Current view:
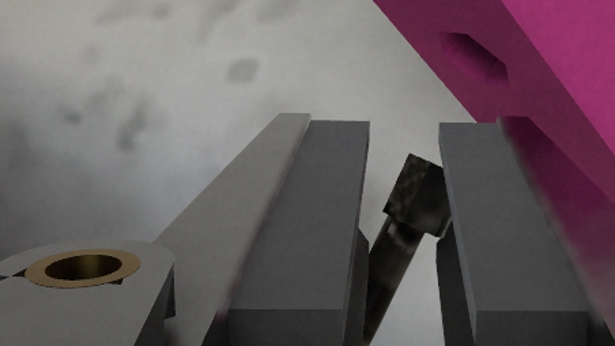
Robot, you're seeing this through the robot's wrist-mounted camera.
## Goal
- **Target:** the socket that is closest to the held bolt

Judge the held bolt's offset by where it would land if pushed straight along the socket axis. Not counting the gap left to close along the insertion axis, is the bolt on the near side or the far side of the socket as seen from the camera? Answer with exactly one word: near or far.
near

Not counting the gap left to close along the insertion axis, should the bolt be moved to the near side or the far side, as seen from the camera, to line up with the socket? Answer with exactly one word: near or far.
far

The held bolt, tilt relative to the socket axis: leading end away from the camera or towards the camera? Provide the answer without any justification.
Towards

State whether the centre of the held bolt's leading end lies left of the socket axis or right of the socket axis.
Right
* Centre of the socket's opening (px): [474, 59]
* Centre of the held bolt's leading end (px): [440, 166]
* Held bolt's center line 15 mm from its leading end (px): [391, 269]
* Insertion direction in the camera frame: [0.54, -0.80, 0.26]
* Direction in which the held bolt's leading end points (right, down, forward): [0.43, -0.90, 0.01]
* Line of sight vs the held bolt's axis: 88 degrees
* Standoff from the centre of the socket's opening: 16 mm
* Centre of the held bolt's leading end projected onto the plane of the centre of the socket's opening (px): [505, 71]
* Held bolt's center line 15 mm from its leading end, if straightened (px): [376, 260]
